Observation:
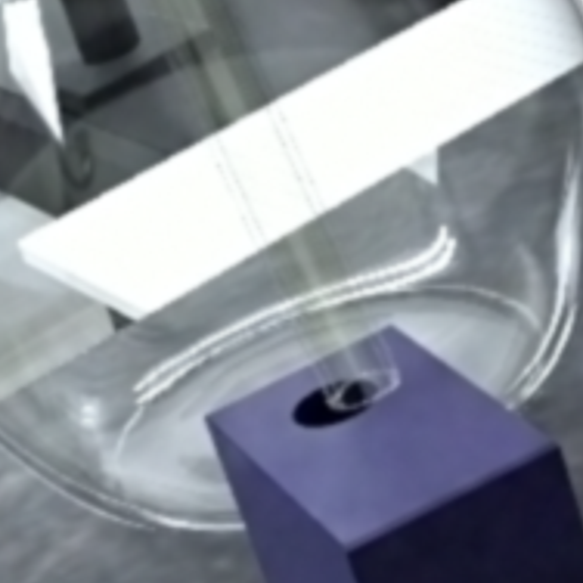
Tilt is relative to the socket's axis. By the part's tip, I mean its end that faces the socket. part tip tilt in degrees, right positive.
5
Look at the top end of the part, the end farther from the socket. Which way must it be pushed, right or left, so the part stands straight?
Right
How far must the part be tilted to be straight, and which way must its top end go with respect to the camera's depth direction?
3 degrees, top end toward the camera
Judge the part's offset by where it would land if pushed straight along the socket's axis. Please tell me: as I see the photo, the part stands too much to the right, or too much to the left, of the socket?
Too much to the right
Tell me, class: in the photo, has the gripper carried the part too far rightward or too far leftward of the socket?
It has carried it too far rightward.
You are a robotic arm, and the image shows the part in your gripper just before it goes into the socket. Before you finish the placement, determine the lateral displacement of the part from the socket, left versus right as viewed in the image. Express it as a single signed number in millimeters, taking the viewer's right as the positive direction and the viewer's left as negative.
+4.3 mm
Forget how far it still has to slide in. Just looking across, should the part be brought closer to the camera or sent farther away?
farther away
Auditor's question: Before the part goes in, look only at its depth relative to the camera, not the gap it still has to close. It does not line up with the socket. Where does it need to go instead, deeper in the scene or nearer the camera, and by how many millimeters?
Deeper in the scene, 2.2 mm
